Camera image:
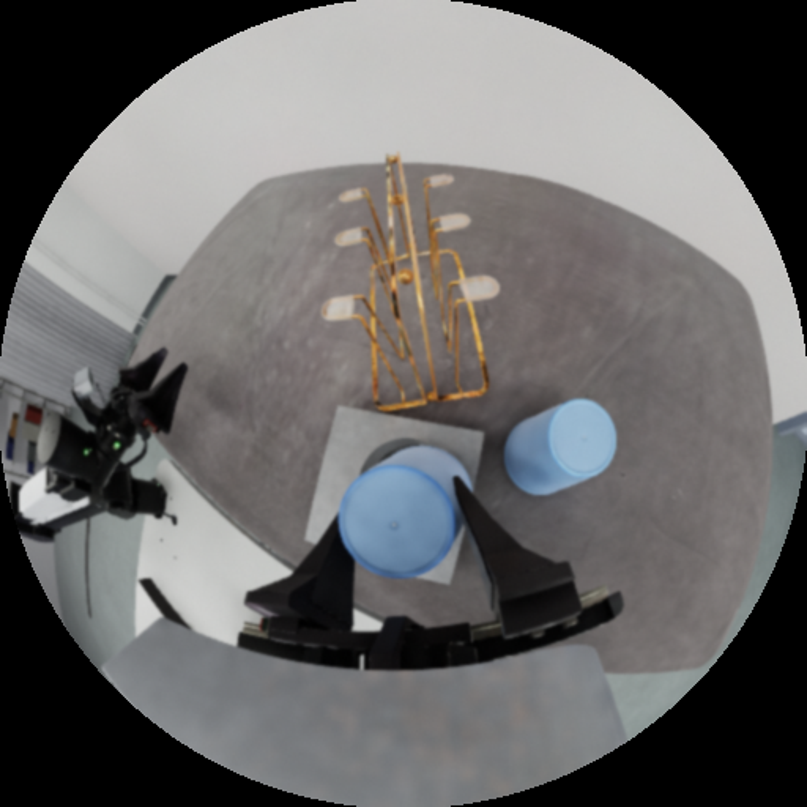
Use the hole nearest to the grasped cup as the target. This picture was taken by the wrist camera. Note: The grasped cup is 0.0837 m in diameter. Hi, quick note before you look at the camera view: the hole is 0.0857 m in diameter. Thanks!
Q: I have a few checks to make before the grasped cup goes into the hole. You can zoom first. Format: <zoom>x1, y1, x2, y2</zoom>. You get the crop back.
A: <zoom>300, 380, 530, 610</zoom>
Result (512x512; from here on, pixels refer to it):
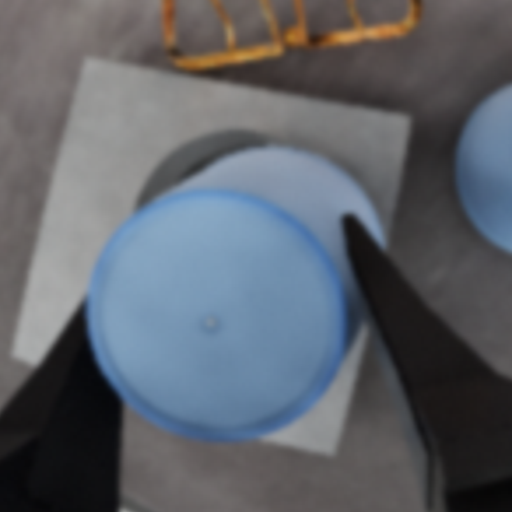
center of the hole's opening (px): (234, 237)
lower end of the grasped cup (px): (271, 257)
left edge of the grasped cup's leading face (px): (163, 256)
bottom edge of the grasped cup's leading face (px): (273, 363)
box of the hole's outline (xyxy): [130, 130, 344, 344]
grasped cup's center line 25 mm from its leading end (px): (262, 267)
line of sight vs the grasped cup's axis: 10 degrees

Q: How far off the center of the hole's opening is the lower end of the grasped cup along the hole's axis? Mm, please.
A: Can't tell exactly when looking along the axis: about 0 to 21 mm. A side view would settle it.
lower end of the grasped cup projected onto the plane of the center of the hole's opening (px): (274, 256)
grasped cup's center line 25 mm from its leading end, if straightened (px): (262, 260)
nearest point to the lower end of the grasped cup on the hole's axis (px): (230, 237)

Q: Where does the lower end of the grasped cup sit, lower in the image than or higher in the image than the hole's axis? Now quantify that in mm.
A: 7.9 mm lower

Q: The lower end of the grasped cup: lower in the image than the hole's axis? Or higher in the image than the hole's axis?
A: lower

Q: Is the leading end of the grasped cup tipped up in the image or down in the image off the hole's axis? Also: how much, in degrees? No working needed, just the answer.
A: 5 degrees up

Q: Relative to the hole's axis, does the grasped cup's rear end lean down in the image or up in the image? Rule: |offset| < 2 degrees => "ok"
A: down

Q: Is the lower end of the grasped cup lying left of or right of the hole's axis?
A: right

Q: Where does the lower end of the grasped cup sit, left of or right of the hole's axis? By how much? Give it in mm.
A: 15.7 mm right
